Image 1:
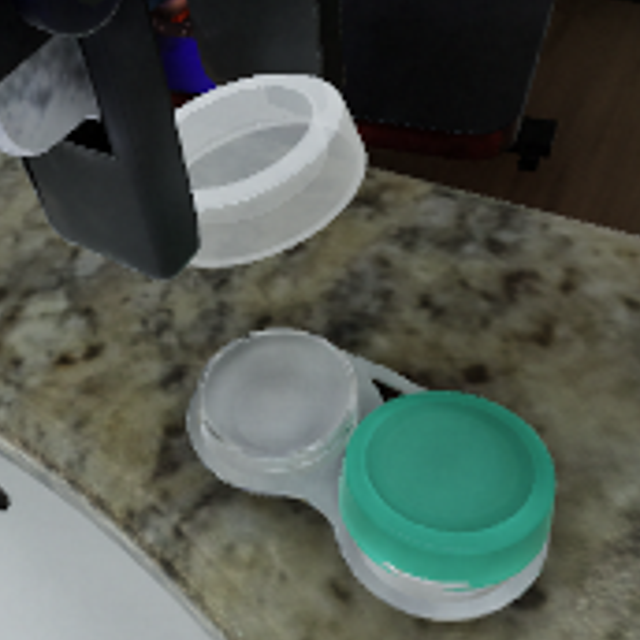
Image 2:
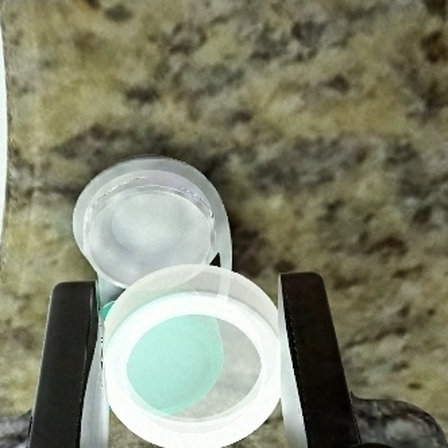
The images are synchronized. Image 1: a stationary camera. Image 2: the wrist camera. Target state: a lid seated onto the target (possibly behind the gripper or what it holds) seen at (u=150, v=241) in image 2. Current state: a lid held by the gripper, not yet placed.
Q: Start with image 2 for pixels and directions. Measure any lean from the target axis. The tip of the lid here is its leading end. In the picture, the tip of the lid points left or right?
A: right

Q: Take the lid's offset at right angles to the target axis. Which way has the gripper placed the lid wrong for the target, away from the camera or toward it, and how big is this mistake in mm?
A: Toward the camera, 4.0 mm.

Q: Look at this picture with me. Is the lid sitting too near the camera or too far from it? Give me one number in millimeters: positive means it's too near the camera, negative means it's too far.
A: +4.0 mm

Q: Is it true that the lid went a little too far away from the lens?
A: No

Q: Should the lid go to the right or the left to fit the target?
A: It should go to the left.

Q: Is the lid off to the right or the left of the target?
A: It's off to the right.

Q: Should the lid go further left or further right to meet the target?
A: left

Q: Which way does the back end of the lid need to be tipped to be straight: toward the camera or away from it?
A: The back end needs to be tipped away from the camera.

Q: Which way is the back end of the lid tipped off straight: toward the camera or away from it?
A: The back end is tipped toward the camera.
